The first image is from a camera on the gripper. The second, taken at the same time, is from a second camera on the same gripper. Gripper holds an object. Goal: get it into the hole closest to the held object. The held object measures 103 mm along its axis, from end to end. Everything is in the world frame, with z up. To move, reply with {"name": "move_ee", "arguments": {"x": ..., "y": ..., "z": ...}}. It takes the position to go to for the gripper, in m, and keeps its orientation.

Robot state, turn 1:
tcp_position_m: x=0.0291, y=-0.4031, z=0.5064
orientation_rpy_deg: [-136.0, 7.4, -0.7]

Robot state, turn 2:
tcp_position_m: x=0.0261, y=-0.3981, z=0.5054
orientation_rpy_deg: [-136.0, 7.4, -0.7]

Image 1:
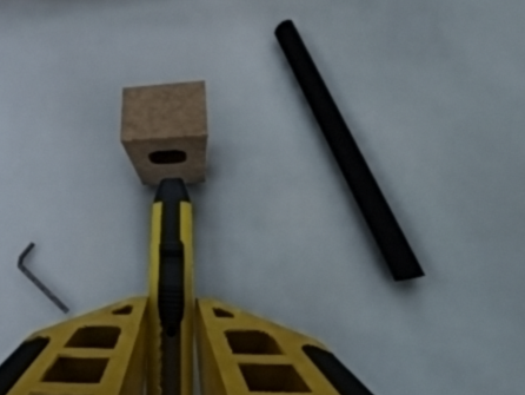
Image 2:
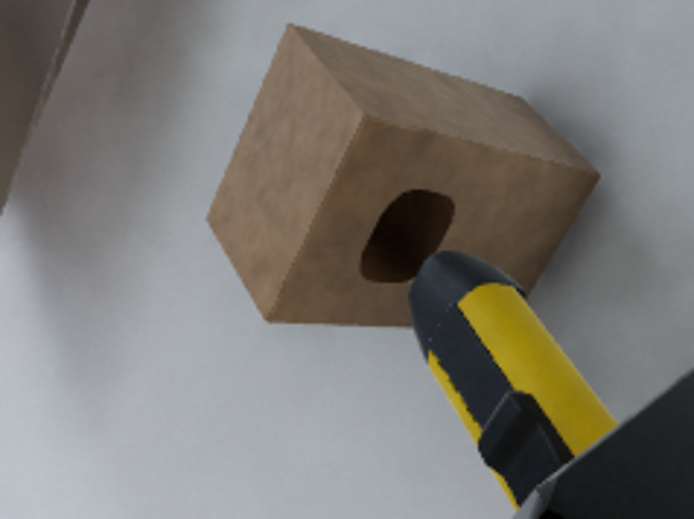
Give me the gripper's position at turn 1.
x=0.0291, y=-0.4031, z=0.5064

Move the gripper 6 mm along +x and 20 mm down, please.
{"name": "move_ee", "arguments": {"x": 0.0321, "y": -0.3981, "z": 0.4854}}
